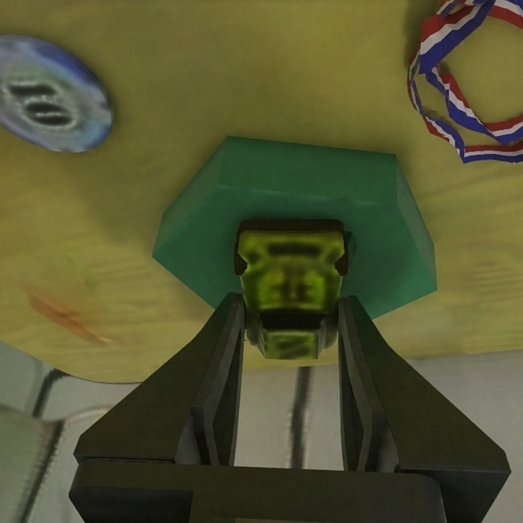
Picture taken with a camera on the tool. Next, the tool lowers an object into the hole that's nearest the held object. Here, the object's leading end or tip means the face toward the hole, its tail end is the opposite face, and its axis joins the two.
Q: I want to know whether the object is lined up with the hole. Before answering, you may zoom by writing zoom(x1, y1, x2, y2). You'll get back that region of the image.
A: zoom(170, 130, 400, 360)
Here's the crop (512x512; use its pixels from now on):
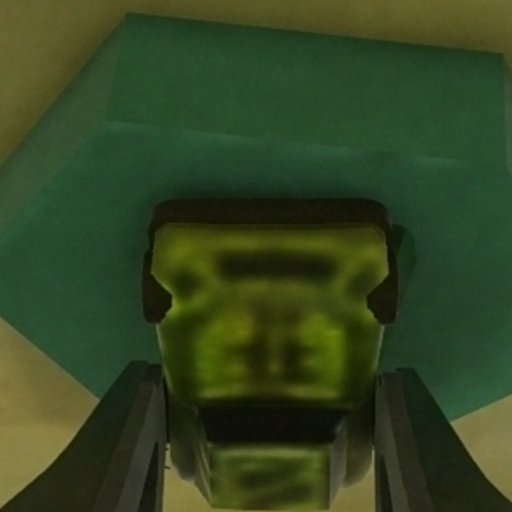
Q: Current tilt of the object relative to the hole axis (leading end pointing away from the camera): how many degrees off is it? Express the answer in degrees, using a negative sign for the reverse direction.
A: 8
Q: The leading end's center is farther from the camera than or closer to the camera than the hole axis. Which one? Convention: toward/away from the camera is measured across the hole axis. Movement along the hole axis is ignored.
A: closer
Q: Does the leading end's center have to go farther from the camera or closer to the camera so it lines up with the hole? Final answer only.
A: farther
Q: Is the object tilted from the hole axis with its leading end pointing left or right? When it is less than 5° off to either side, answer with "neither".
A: neither
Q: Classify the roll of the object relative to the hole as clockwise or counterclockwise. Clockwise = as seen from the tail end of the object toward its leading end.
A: counterclockwise
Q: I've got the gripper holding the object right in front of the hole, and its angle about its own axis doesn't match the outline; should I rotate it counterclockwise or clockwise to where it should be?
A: Rotate it 6° clockwise.
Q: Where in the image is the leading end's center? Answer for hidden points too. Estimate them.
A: (270, 326)
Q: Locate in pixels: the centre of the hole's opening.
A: (273, 322)
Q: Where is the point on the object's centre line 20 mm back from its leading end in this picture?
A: (269, 437)
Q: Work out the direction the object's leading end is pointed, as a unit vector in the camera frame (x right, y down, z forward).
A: [0.05, -0.77, 0.64]
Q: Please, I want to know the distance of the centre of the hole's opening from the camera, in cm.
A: 18.2 cm
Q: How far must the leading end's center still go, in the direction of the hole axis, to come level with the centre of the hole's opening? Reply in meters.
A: 0.004 m
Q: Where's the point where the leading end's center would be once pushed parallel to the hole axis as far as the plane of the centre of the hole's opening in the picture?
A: (272, 301)
